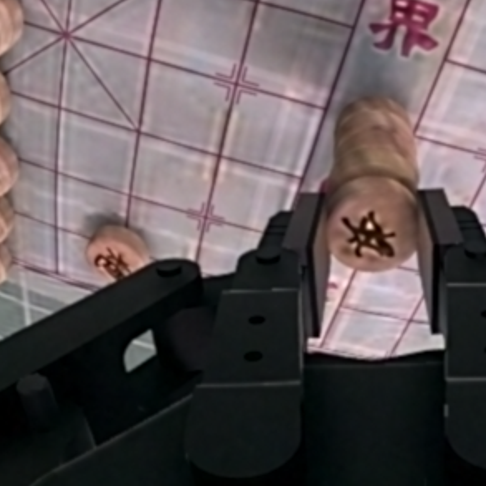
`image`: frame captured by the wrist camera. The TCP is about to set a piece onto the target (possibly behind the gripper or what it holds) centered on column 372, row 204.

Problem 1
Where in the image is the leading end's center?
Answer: [372, 215]

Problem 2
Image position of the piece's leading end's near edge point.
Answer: [371, 174]

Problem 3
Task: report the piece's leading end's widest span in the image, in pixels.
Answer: 94 px

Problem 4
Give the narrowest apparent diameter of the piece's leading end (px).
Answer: 79 px

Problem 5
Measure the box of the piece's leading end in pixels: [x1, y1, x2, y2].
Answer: [326, 174, 419, 253]

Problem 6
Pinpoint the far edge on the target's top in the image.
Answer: [373, 239]

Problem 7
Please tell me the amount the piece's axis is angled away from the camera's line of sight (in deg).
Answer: 31 degrees

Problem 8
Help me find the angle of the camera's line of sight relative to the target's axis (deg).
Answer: 38 degrees

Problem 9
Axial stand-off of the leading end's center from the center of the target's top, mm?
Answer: 2.1 mm

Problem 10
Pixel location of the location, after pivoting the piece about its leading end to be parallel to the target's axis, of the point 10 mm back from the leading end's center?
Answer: [373, 240]

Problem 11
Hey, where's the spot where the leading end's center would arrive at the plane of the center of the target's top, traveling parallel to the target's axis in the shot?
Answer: [372, 210]

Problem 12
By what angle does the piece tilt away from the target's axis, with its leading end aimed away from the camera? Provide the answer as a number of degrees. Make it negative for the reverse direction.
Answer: 8

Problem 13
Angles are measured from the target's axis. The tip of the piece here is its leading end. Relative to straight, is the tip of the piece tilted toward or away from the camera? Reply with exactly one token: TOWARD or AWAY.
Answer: AWAY

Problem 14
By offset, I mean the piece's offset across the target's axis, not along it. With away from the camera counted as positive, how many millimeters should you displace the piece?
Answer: -2.2 mm

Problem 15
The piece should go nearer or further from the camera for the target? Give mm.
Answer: Nearer, 2.2 mm.
